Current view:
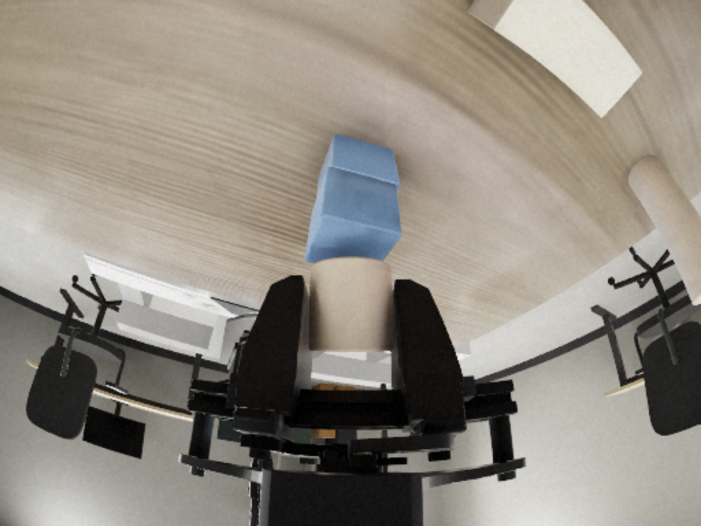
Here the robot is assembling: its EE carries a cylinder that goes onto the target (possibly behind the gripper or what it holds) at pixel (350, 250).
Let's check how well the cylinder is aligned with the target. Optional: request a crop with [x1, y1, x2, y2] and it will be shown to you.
[220, 140, 460, 380]
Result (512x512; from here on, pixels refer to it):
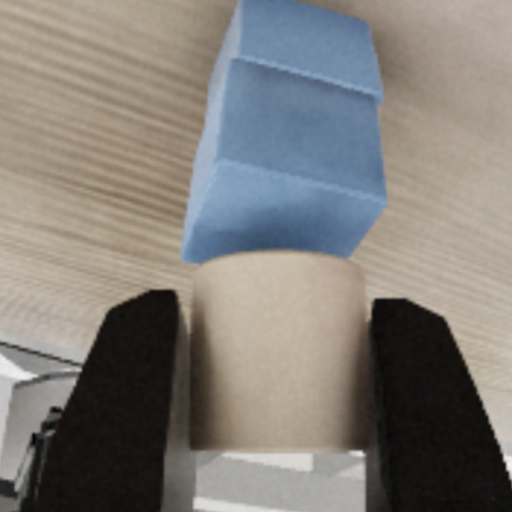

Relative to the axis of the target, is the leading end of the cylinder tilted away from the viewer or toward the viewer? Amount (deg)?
19° toward

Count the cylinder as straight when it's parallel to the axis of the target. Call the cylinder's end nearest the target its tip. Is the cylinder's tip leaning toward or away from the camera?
It's leaning toward the camera.

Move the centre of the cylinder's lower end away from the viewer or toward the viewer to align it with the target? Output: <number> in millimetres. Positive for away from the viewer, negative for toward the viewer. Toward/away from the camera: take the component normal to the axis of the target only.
-0.1
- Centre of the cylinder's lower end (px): [279, 273]
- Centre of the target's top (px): [277, 236]
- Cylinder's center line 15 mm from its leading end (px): [279, 363]
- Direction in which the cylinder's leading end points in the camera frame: [0.00, -0.96, 0.27]
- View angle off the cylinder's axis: 75°
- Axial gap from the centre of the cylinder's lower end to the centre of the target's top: 7.6 mm
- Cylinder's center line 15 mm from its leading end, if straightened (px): [278, 354]
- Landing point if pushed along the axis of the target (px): [279, 237]
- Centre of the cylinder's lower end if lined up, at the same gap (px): [277, 273]
